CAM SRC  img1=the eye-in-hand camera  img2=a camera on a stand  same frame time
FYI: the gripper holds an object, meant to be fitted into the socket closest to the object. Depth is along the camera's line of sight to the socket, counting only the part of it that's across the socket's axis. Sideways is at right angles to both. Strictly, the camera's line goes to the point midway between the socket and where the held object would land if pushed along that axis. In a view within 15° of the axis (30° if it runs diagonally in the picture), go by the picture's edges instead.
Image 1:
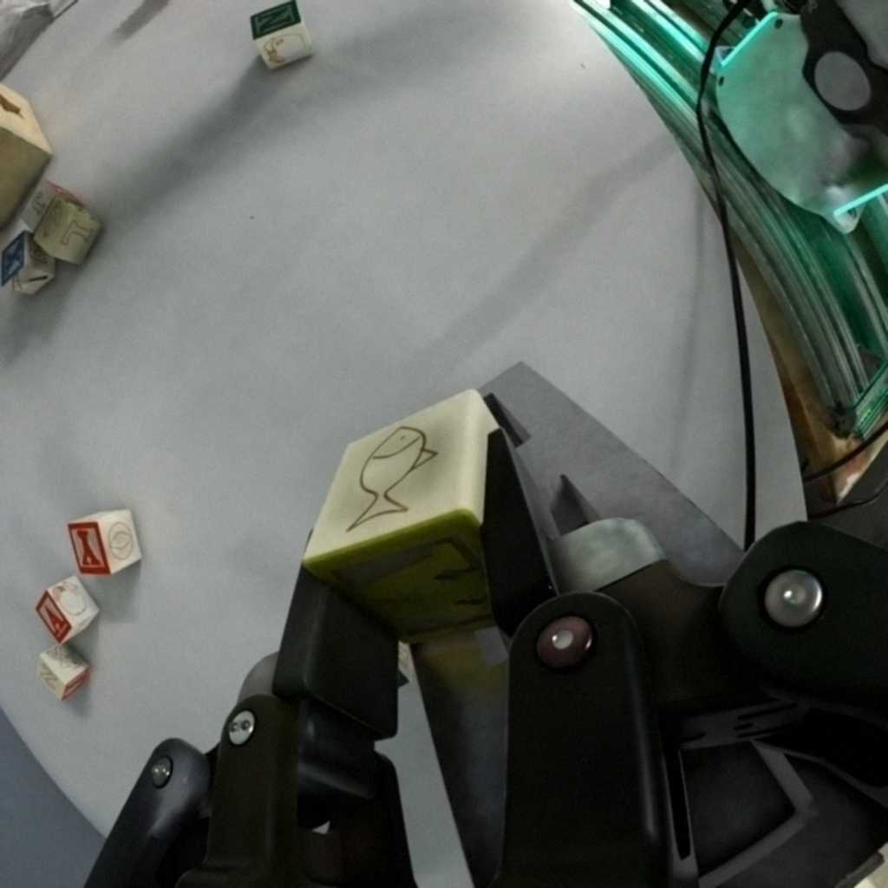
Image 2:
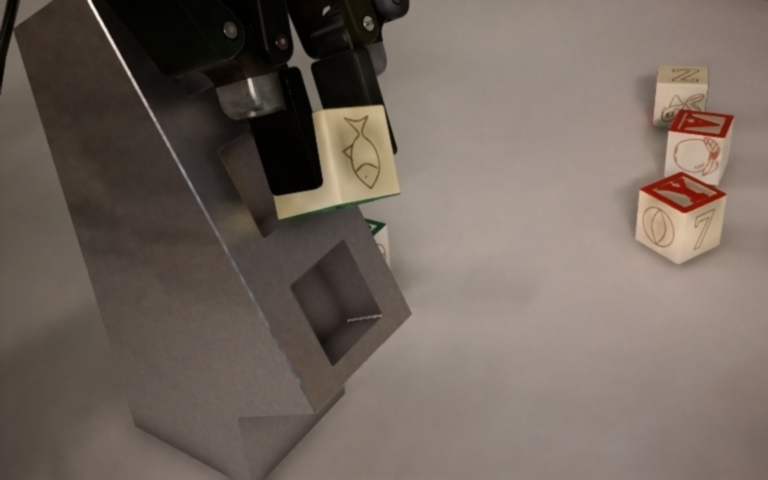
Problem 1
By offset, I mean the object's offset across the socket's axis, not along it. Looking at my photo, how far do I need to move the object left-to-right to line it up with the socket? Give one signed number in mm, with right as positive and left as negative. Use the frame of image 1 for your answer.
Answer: +9.5 mm

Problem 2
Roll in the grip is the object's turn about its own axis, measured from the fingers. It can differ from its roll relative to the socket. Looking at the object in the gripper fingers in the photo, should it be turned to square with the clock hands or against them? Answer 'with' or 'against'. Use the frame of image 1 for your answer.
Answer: against

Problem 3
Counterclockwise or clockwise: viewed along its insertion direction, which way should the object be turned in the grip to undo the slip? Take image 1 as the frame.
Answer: It should be turned counterclockwise in the grip.

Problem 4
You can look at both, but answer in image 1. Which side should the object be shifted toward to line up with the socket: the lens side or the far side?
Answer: the lens side

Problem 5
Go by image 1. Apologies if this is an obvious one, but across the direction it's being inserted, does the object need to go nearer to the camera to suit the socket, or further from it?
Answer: nearer

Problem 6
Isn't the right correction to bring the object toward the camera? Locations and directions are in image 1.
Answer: Yes

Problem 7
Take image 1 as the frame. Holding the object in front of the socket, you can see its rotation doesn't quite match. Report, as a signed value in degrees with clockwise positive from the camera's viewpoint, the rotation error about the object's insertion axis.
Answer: +21 degrees
